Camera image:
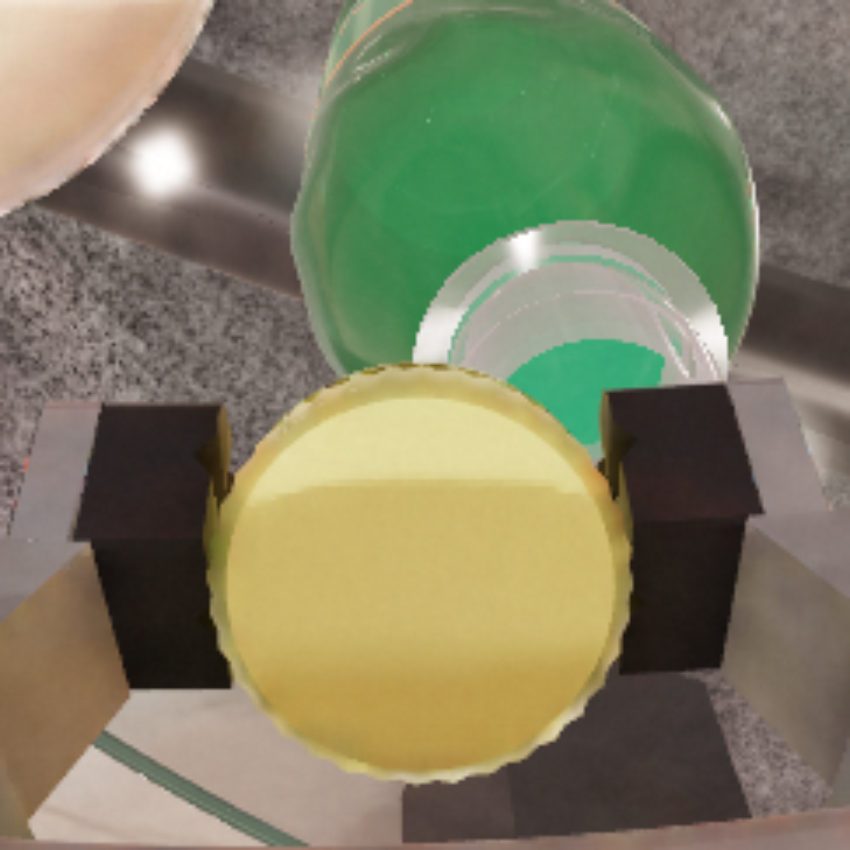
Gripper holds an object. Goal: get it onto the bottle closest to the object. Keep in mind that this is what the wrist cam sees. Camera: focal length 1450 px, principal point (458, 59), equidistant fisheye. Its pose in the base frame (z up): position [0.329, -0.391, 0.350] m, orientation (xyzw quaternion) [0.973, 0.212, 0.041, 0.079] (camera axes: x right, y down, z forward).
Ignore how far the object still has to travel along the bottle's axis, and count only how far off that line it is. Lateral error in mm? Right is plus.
-16 mm
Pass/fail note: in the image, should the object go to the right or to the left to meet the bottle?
To the right
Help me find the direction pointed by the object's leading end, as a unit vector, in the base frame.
[0.16, -0.31, -0.94]
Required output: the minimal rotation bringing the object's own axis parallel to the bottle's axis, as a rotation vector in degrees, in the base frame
[18, 9, 0]
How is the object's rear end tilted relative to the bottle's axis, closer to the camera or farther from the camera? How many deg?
20 degrees closer
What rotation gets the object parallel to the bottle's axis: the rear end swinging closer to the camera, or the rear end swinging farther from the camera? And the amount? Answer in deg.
20 degrees farther
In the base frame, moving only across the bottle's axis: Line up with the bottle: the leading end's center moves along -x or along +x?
+x
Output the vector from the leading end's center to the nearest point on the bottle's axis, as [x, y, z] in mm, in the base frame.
[14.0, 8.6, 0.0]
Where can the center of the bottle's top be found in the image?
(593, 447)
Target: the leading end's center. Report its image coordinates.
(419, 547)
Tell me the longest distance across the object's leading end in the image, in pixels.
375
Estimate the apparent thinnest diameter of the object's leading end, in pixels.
361
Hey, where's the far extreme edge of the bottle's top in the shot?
(611, 565)
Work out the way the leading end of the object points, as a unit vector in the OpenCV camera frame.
[-0.03, 0.18, 0.98]
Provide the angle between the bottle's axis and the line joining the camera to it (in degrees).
26
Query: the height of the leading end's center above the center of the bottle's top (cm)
1.5
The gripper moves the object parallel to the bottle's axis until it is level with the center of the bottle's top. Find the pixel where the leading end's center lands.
(416, 471)
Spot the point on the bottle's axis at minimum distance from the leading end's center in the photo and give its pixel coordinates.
(617, 520)
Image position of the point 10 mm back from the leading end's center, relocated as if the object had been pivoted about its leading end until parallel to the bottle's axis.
(422, 609)
